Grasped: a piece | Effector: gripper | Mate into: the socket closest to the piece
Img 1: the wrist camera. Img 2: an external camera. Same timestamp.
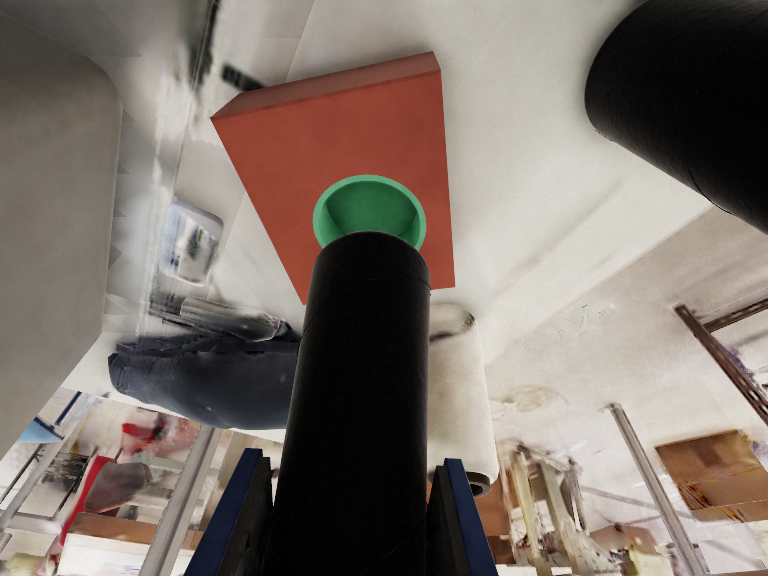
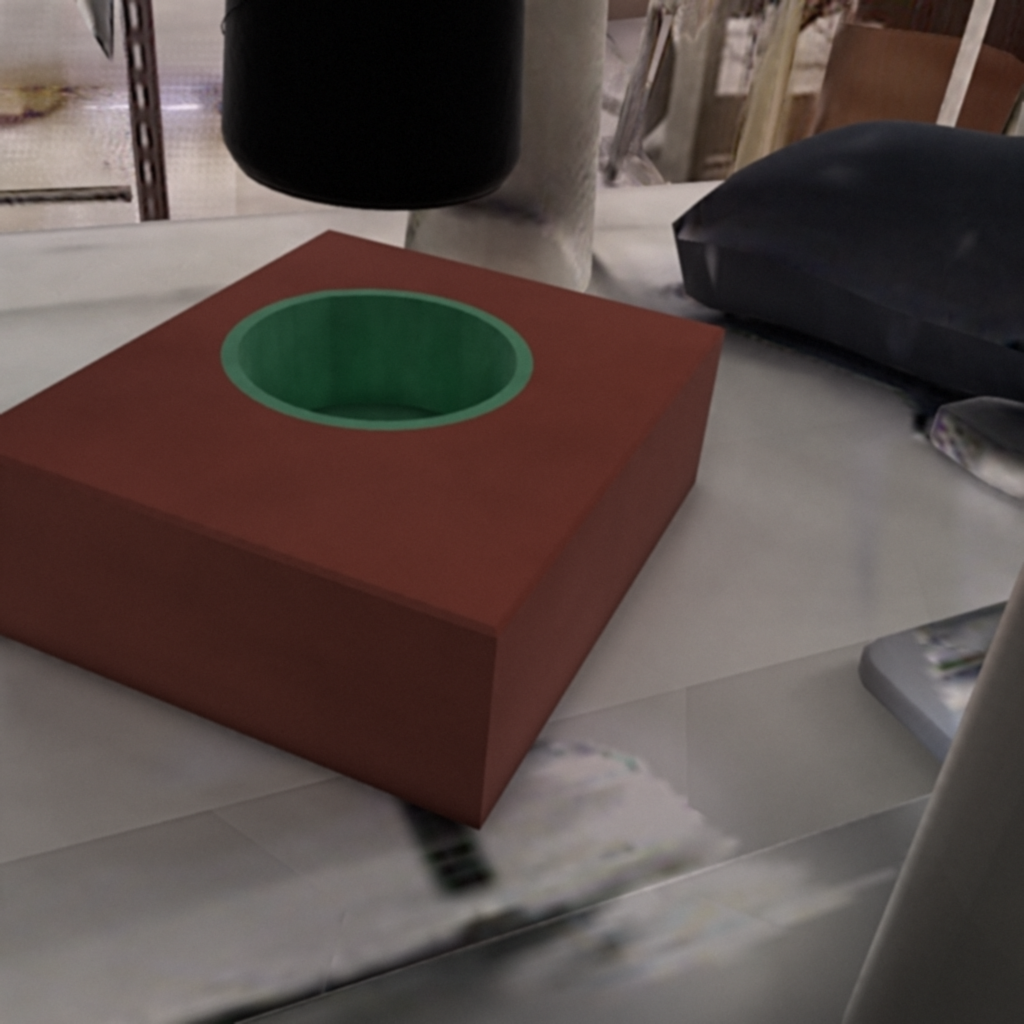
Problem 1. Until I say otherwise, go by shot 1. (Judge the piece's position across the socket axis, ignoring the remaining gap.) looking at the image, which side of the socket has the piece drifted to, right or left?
right
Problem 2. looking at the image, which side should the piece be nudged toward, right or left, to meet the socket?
left
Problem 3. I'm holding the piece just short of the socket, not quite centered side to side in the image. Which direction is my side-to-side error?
Rightward.
